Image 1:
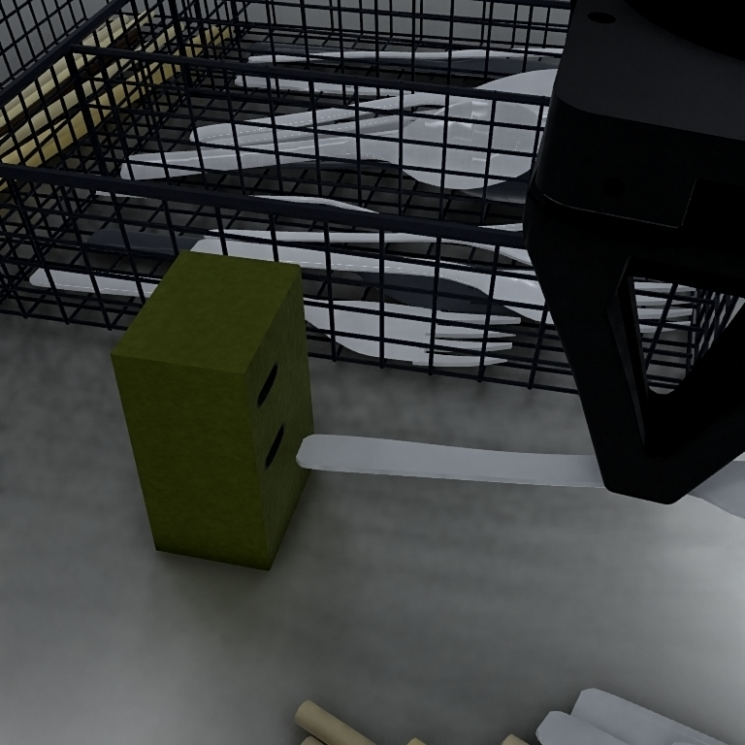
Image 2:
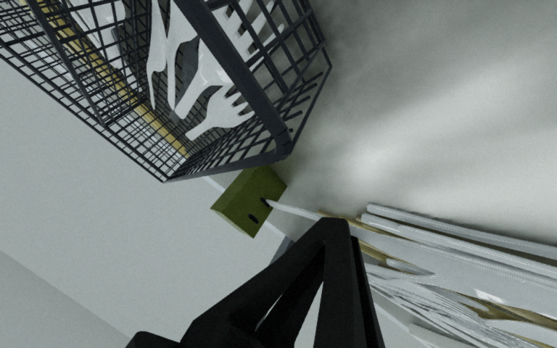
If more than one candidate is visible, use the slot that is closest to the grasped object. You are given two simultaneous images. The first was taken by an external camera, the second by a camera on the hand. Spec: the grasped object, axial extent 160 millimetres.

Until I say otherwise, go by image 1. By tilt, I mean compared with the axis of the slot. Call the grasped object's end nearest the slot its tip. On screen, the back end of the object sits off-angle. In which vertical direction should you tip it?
Down
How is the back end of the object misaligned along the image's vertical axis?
Tilted up
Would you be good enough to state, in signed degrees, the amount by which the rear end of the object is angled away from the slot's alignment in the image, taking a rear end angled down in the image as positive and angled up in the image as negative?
-4°
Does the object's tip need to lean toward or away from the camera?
It needs to lean toward the camera.
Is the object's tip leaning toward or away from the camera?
It's leaning away from the camera.
